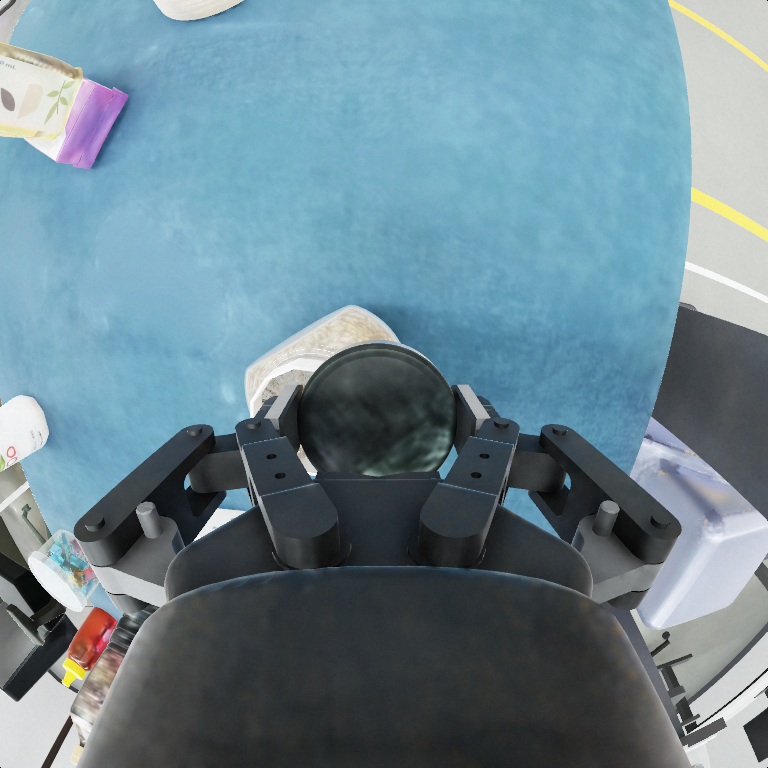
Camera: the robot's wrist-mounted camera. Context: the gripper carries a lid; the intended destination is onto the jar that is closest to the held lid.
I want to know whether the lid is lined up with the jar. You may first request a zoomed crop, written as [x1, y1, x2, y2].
[160, 130, 560, 530]
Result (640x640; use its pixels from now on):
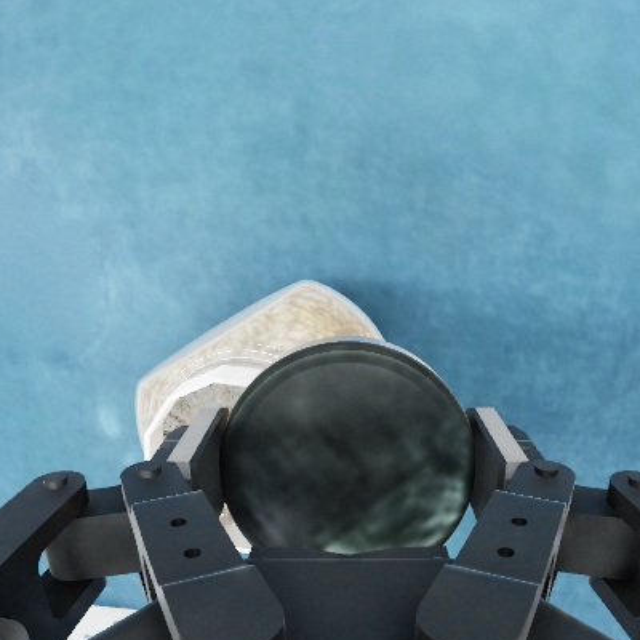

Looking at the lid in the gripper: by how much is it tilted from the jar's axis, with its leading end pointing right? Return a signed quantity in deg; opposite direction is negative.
-1

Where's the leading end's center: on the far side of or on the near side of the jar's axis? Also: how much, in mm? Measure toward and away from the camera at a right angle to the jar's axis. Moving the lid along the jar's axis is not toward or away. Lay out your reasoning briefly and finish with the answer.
Leading end at (347, 455), jar at (234, 472)
Gap along the axis ≈ 6.2 mm
Pushed straight on, it lands at (348, 445)
Its miss has a component of 63.4 px to the near side
Scale that way ≈ 3.2 px/mm
Offset = 63.4 / 3.2 = 19.8 mm
Answer: near side, 19.8 mm

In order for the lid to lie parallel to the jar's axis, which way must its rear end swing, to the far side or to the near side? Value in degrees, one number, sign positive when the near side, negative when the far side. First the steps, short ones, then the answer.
If it were straight, the lid would be seen about 25° from end-on
It's seen about 17° from end-on
Its rear end leans 25 - 17 = 8° to the near side, so its leading end points to the far side
Answer: -8

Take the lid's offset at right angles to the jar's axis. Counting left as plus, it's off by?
-27.7 mm

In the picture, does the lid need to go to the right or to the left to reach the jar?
It needs to go to the left.

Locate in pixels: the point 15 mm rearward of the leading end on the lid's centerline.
(347, 473)

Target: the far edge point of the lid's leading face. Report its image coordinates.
(309, 556)

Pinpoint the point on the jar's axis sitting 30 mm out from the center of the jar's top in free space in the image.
(206, 527)

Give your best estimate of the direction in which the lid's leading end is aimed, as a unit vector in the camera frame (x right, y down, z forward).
[-0.02, -0.22, 0.98]

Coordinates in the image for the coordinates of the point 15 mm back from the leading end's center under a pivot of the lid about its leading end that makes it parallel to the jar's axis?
(343, 481)
